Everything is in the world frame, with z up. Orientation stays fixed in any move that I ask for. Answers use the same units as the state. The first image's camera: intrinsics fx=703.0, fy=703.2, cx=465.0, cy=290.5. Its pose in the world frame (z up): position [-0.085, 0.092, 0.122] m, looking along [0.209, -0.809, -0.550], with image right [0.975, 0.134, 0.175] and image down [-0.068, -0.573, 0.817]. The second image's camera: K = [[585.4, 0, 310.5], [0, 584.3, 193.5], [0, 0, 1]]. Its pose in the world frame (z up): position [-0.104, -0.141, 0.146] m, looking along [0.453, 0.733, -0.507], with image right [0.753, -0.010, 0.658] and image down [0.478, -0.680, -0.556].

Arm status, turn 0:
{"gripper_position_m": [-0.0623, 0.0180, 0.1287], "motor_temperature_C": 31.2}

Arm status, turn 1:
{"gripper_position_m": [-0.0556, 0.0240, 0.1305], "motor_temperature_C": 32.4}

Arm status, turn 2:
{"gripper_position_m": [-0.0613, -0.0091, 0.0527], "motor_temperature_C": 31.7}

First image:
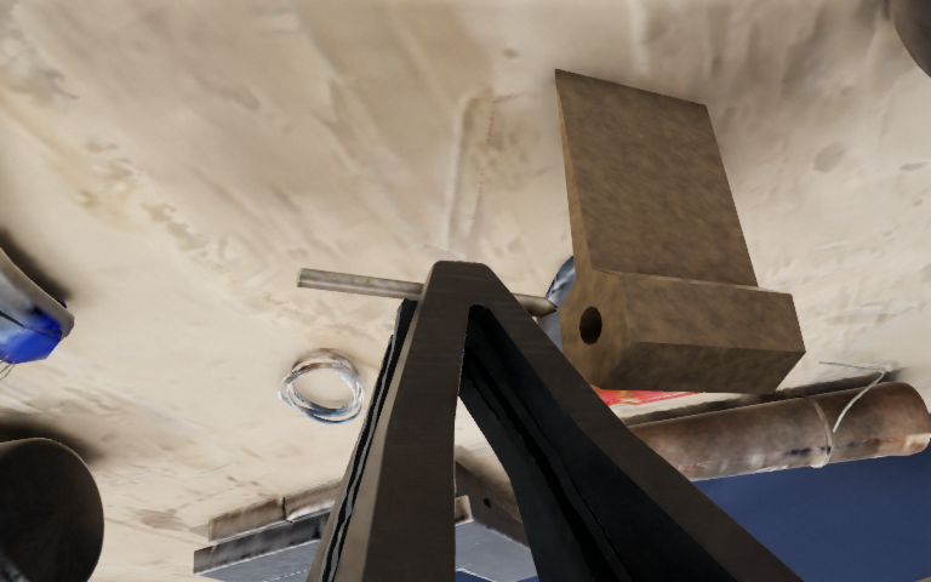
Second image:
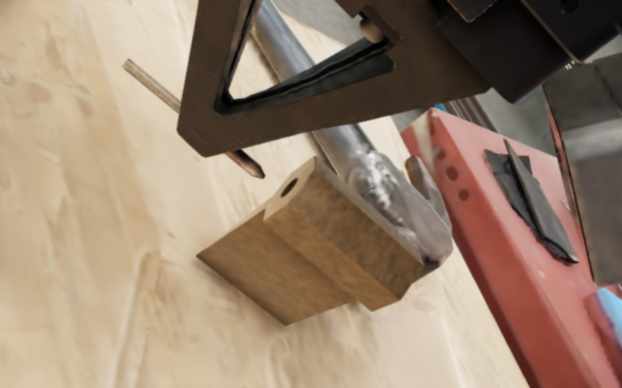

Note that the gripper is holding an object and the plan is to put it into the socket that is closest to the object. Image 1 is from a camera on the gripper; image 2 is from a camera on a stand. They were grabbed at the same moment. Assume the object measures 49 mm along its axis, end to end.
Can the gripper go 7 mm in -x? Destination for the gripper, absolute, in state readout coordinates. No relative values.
[-0.0683, -0.0091, 0.0527]
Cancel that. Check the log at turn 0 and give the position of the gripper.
[-0.0623, 0.0180, 0.1287]
